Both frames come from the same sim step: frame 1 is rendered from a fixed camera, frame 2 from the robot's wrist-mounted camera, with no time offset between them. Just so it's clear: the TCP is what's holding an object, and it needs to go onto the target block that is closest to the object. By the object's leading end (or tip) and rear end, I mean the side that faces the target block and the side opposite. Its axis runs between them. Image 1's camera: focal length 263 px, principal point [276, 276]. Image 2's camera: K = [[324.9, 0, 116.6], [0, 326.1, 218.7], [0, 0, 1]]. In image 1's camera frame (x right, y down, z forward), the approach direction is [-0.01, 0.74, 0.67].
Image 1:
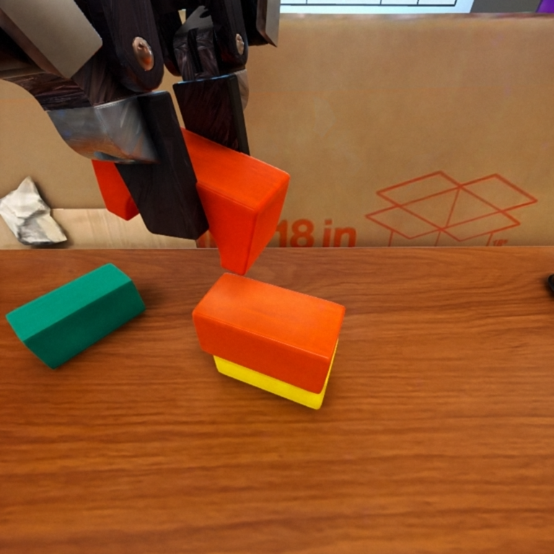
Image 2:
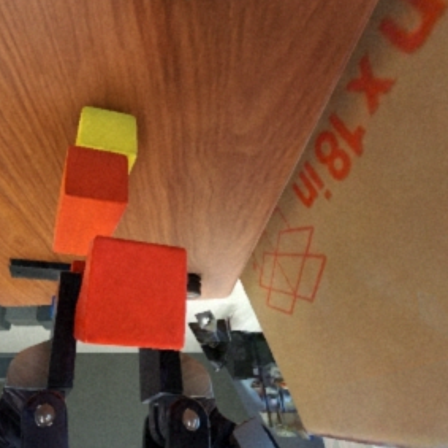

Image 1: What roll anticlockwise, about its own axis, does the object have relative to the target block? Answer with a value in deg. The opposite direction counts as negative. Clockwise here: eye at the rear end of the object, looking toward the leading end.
0
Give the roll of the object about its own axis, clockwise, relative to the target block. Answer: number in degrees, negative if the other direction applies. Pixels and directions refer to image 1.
0
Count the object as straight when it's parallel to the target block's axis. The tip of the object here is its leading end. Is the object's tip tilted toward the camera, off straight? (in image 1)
No.
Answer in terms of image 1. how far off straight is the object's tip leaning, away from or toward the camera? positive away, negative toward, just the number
+9°
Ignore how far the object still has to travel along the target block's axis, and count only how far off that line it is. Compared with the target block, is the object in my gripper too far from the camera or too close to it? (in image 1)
It's too far from the camera.
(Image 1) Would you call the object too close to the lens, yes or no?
No
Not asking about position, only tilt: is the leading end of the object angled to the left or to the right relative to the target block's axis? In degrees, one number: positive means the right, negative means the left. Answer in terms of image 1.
-11
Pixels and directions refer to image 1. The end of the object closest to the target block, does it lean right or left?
It leans left.
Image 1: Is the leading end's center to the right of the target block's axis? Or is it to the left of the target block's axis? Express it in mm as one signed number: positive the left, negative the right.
25.5
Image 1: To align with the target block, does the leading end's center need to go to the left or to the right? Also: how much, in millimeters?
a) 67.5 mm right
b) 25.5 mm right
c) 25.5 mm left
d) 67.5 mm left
b
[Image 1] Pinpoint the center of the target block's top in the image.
[269, 308]
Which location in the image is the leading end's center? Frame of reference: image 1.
[195, 224]
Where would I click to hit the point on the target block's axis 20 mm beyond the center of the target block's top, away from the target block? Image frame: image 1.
[269, 272]
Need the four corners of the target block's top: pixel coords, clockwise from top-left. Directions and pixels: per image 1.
[224, 269], [347, 304], [332, 361], [189, 312]
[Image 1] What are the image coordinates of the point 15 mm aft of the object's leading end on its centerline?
[195, 192]
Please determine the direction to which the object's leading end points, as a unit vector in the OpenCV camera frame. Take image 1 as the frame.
[-0.23, 0.64, 0.73]
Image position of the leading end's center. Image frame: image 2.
[118, 256]
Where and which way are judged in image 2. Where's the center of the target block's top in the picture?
[85, 232]
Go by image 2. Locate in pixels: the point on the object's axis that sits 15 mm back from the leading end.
[114, 297]
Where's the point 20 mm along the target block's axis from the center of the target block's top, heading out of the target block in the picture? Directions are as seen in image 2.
[83, 269]
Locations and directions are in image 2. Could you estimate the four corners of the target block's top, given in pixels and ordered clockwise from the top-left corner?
[63, 195], [129, 205], [101, 258], [52, 253]
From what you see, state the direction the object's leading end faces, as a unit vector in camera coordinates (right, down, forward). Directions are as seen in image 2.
[0.08, -0.95, 0.29]
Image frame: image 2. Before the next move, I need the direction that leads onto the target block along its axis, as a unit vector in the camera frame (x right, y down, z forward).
[0.01, -0.86, 0.51]
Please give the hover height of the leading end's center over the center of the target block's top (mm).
27.7 mm
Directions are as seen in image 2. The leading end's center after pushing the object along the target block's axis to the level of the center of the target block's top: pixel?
[118, 195]
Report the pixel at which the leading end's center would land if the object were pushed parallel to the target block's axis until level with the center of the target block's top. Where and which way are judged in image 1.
[206, 275]
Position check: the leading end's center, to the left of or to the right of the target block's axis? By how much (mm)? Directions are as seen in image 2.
Right, 14.5 mm
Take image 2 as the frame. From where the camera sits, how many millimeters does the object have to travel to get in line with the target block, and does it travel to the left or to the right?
14.5 mm, to the left
